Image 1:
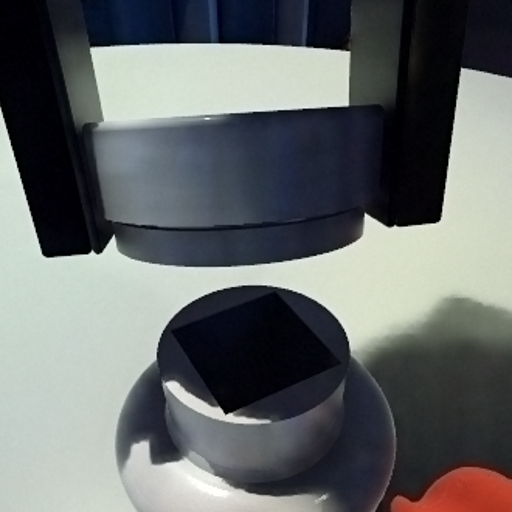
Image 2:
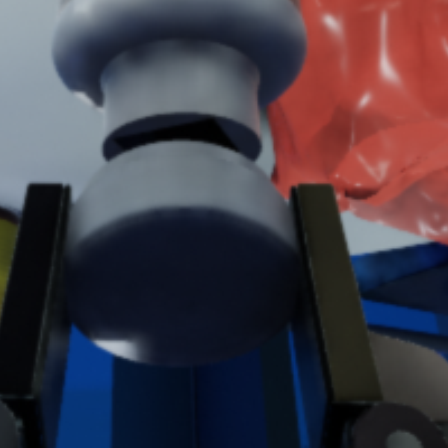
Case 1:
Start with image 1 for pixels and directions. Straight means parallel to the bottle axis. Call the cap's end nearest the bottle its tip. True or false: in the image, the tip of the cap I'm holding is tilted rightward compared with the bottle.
True
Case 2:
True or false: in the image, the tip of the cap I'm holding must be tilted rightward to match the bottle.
False
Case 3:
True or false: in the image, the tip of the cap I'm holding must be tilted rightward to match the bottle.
False
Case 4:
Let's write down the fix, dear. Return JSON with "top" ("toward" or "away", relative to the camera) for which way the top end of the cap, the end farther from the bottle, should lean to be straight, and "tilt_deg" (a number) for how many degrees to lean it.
{"top": "toward", "tilt_deg": 21}
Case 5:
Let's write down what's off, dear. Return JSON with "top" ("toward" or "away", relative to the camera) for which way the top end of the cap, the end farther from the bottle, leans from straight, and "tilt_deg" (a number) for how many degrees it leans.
{"top": "away", "tilt_deg": 21}
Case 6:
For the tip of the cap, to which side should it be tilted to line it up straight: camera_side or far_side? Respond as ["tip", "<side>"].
["tip", "far_side"]
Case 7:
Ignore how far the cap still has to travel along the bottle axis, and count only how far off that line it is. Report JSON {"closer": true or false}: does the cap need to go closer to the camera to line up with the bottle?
{"closer": true}
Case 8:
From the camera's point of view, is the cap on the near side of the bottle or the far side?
The far side.
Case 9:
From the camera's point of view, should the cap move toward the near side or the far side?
Toward the near side.
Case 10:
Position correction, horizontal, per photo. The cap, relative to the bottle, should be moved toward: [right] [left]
Right
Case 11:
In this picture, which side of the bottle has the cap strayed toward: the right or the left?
It has strayed toward the left.
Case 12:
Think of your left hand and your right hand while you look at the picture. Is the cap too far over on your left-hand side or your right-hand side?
It's too far over on the left-hand side.
